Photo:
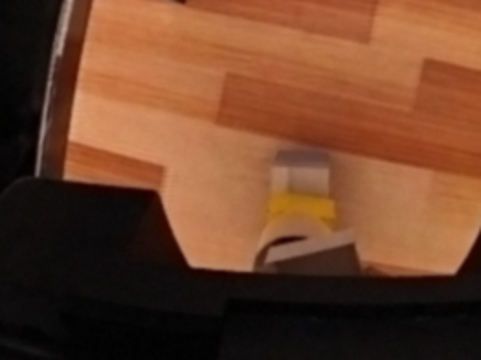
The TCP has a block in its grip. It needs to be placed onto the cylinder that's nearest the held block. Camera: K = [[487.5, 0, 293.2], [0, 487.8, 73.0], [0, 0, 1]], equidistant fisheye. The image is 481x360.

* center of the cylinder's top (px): [294, 274]
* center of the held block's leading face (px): [320, 274]
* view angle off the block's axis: 24.4 degrees
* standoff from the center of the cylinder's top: 3.2 mm
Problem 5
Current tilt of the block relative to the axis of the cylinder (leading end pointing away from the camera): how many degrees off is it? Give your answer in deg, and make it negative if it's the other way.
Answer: 0.1
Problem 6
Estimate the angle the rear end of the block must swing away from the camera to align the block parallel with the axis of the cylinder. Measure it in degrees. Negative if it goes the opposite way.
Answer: 0.1
